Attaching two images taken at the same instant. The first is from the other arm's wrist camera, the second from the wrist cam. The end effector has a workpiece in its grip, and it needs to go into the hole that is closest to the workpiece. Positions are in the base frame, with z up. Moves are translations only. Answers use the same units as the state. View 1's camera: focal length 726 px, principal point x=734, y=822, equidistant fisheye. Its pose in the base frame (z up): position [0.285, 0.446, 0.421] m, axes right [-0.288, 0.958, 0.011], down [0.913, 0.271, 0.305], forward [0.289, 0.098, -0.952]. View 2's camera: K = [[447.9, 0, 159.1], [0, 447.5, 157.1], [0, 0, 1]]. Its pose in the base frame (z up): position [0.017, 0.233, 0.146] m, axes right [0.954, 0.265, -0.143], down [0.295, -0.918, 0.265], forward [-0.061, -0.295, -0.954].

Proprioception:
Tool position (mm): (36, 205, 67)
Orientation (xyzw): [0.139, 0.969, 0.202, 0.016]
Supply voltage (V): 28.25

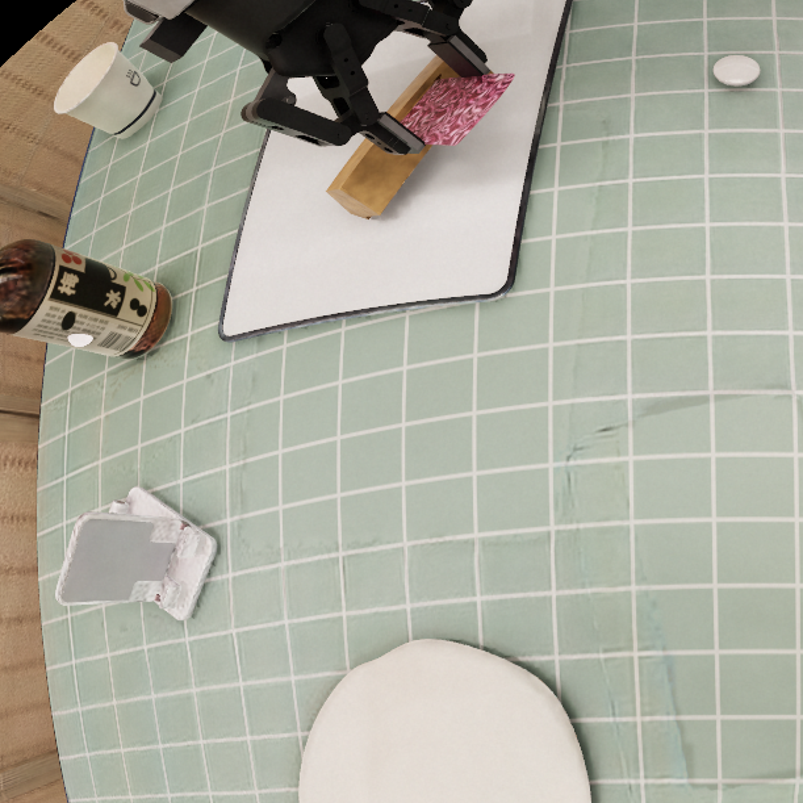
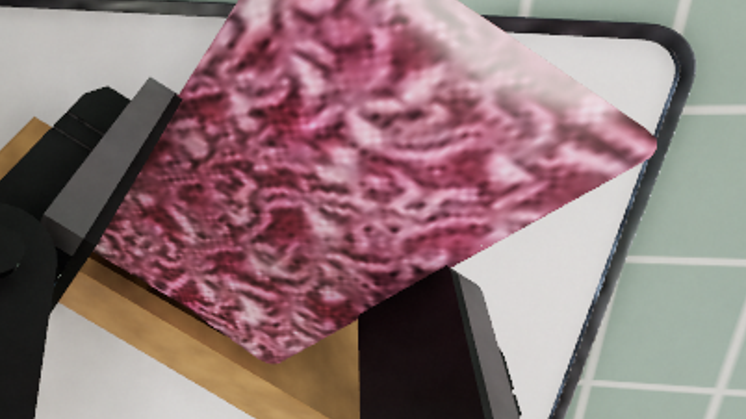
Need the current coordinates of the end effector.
(36, 205, 67)

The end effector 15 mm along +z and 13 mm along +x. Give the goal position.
(49, 205, 82)
